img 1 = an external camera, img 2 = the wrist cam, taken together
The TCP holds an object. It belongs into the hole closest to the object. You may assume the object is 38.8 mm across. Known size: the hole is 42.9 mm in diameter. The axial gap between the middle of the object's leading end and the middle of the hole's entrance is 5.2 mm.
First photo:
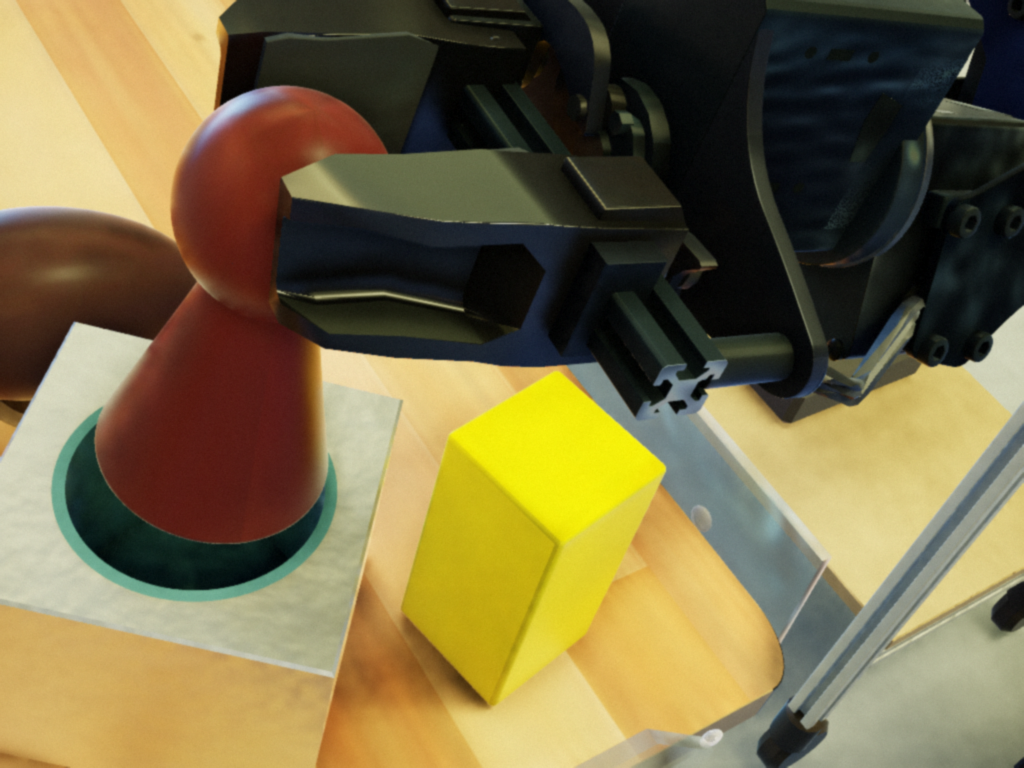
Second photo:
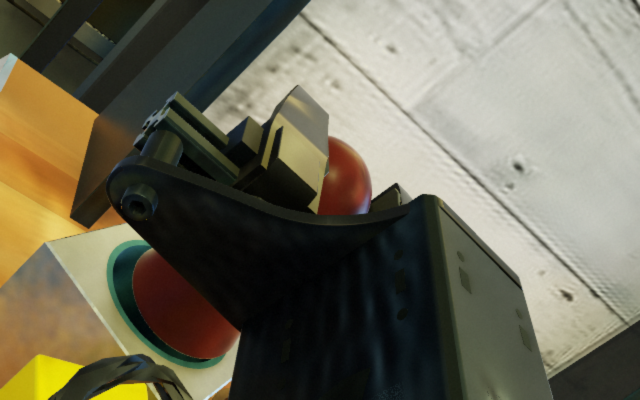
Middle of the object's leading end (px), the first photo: [214, 450]
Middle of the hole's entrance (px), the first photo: [198, 483]
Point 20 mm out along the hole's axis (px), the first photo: [203, 406]
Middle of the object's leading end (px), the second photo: [187, 301]
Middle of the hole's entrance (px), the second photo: [171, 301]
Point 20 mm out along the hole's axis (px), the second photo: [215, 263]
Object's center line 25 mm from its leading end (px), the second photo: [238, 256]
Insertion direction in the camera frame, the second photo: [-0.71, 0.62, 0.33]
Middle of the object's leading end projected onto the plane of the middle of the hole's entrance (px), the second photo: [175, 311]
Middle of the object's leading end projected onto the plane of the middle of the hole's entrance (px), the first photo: [212, 469]
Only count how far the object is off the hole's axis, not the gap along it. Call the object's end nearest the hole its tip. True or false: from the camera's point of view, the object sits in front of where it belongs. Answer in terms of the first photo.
False
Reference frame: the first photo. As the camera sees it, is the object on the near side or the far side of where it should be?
the far side
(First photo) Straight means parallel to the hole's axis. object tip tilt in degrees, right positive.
-8
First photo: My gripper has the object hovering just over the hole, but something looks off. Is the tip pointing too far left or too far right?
Too far left.
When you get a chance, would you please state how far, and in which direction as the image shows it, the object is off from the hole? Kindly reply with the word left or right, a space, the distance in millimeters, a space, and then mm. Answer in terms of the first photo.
right 2.2 mm
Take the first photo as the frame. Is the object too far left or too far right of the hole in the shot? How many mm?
Right, 2.2 mm
